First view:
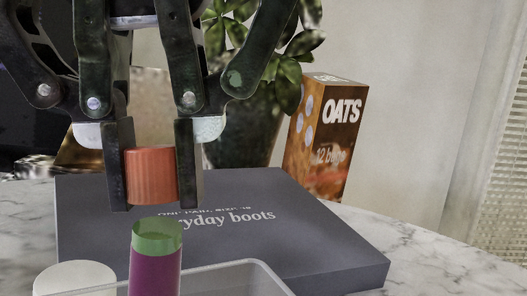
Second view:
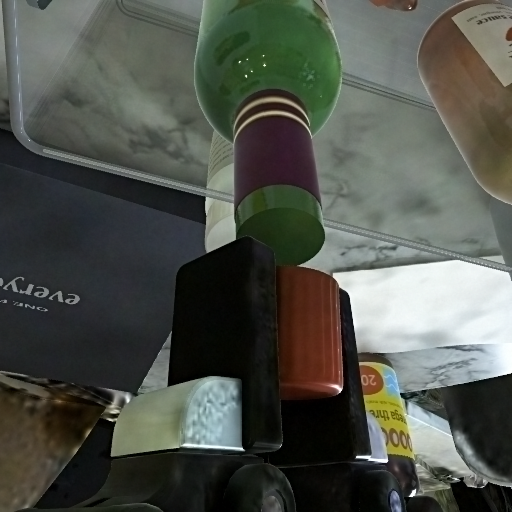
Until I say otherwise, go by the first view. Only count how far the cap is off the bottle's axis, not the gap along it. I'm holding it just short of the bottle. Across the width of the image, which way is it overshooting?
To the left.
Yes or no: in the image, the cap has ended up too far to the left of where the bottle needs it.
Yes
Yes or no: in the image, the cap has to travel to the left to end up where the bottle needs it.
No
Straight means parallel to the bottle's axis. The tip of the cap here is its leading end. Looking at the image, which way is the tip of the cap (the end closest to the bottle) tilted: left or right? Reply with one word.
right
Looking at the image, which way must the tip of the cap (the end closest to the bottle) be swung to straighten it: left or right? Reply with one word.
left
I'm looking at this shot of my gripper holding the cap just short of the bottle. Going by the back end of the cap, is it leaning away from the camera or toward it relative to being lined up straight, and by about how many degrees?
Away from the camera, 15°
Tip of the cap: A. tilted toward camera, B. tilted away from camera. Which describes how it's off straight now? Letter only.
A
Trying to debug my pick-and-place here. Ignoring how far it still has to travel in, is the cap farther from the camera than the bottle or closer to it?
Farther
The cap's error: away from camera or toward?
Away from the camera.
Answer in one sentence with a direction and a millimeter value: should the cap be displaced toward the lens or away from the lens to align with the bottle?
It should be displaced 1 mm toward the lens.
